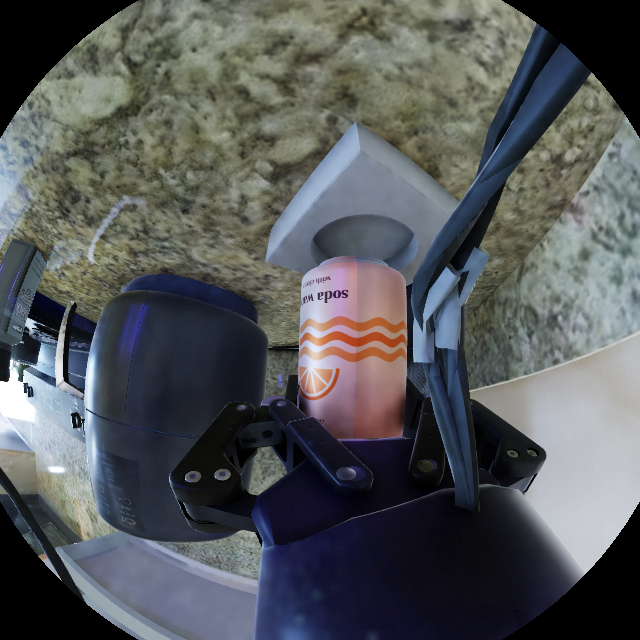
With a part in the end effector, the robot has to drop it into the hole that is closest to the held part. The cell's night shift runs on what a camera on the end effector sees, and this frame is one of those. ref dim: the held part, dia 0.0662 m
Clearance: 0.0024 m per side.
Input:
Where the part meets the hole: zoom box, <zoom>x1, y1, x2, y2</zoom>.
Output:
<zoom>80, 130, 470, 520</zoom>
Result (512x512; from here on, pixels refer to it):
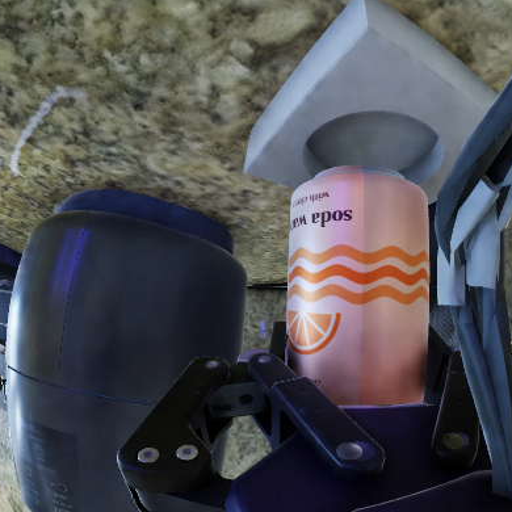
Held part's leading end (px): (359, 181)
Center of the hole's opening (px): (373, 160)
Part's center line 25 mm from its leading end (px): (359, 231)
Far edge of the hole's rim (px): (373, 195)
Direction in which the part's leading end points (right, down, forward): [0.03, -0.99, 0.13]
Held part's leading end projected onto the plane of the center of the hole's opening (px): (358, 165)
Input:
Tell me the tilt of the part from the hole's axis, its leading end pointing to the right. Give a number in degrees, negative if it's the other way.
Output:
1.4
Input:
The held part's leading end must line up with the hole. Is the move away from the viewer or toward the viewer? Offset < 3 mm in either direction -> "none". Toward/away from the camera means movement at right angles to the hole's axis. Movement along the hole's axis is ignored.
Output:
Toward
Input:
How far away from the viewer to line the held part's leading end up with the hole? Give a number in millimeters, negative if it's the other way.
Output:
-4.0
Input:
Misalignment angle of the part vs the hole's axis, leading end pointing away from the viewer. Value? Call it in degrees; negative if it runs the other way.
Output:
-12.8
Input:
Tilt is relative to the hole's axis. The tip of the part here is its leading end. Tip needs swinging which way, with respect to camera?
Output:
Away from the camera.
